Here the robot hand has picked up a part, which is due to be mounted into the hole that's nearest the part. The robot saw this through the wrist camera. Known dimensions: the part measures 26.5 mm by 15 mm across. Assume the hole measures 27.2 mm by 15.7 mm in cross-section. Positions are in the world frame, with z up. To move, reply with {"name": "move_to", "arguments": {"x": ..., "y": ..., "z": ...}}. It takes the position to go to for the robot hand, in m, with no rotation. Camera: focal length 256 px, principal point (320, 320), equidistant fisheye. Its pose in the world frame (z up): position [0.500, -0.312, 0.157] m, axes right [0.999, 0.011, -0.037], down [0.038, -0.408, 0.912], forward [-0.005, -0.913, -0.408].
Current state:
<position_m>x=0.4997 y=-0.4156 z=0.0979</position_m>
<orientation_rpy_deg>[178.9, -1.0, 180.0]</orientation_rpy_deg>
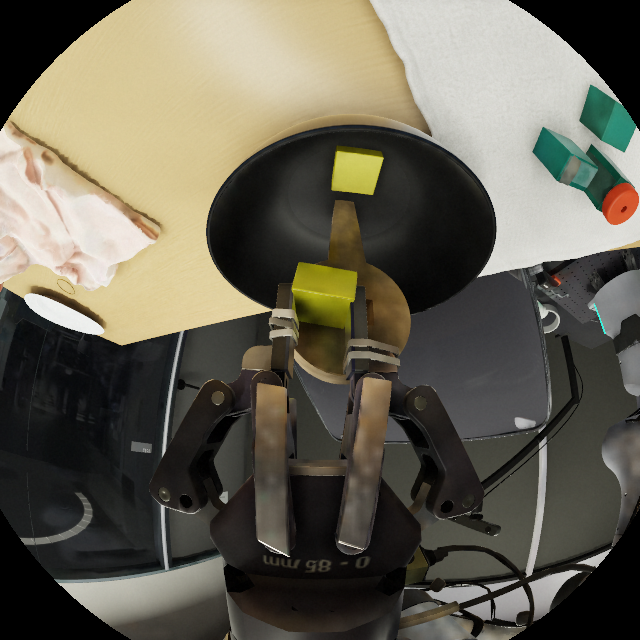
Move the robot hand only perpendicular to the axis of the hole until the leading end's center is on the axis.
{"name": "move_to", "arguments": {"x": 0.5151, "y": -0.4166, "z": 0.0950}}
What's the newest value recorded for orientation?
[178.9, -1.0, 180.0]
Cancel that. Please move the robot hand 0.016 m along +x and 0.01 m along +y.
{"name": "move_to", "arguments": {"x": 0.5157, "y": -0.4056, "z": 0.0979}}
